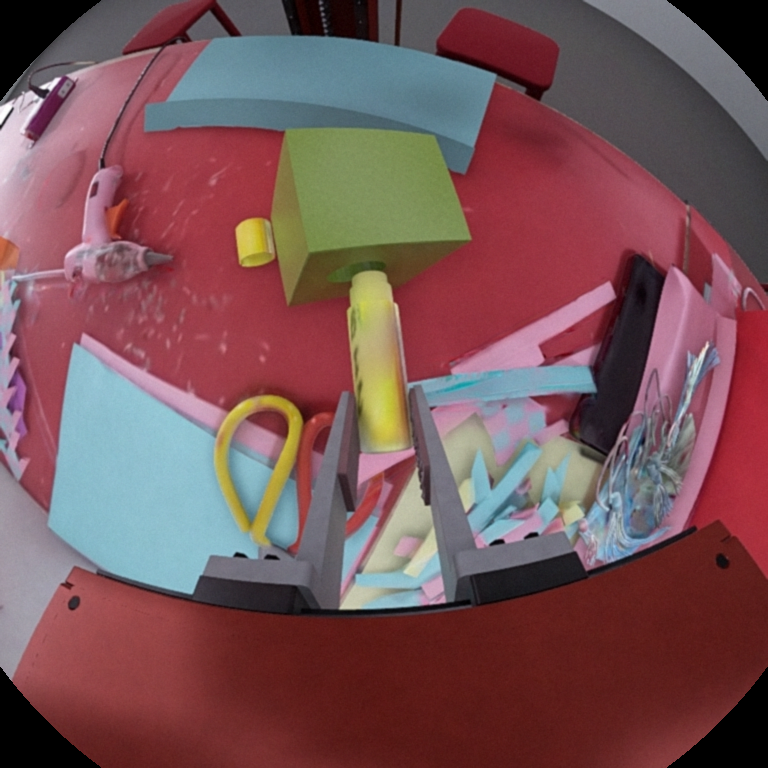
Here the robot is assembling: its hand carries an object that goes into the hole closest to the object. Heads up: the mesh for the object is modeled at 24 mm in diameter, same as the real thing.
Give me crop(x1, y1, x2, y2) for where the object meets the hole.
crop(220, 220, 500, 500)
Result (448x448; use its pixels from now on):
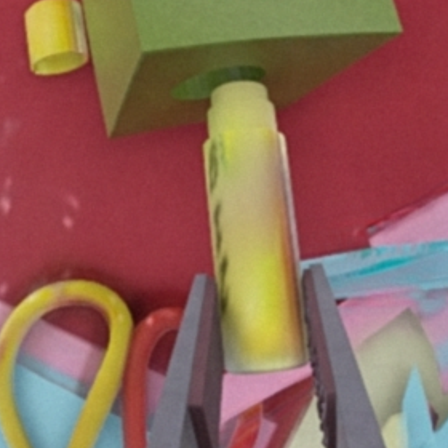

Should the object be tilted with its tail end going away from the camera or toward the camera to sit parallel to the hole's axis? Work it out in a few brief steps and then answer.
If it were straight, the object would be seen about 76° from end-on
It's seen about 64° from end-on
Its tail end leans 76 - 64 = 12° toward the camera, so its leading end points away from the camera
=> Away

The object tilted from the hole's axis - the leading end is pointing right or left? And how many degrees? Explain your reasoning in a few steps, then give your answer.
Leading end at [238, 94]
50 mm back along its center line: [256, 255]
If it were straight, that would be at [277, 252]
The difference has a component of 21.3 px left
At about 3.42 px/mm, that's 21.3 / 3.42 = 6.2 mm
Its tail end leans asin(6.2 / 50) = 7° that way, so its leading end points right
=> Right, 7°

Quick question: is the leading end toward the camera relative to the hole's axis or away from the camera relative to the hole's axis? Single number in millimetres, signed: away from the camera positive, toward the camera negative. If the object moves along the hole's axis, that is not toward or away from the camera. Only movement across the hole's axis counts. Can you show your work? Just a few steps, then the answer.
Leading end at [238, 94], hole at [218, 83]
Gap along the axis ≈ 2.3 mm
Pushed straight in, it lands at [237, 87]
Its miss has a component of 7.7 px away from the camera
Scale that way ≈ 0.86 px/mm
Offset = 7.7 / 0.86 = 9.0 mm
=> 9.0
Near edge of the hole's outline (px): [214, 70]
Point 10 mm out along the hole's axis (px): [226, 115]
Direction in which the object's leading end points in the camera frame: [-0.11, -0.99, 0.13]
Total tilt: 14°
